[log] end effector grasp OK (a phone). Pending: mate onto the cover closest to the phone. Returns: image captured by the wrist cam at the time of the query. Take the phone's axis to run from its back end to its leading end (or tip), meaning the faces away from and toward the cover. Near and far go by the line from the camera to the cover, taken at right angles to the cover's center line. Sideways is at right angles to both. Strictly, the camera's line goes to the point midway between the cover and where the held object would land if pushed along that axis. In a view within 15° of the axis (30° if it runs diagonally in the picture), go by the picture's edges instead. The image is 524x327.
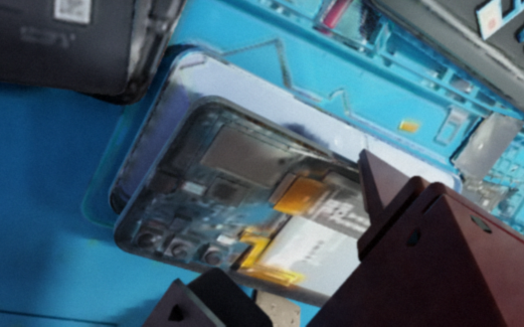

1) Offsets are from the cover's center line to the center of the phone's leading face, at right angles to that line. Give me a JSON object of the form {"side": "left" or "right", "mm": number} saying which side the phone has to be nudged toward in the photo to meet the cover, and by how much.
{"side": "right", "mm": 5}
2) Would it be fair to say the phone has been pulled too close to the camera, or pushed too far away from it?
pushed
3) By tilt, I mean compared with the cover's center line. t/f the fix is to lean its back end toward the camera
true
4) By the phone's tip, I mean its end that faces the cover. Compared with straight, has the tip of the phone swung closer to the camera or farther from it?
closer
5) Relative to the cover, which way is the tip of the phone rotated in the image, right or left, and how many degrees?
Right, 11 degrees
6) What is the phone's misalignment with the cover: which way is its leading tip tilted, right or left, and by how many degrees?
Right, 11 degrees
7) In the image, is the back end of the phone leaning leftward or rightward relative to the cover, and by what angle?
Leftward, 11°
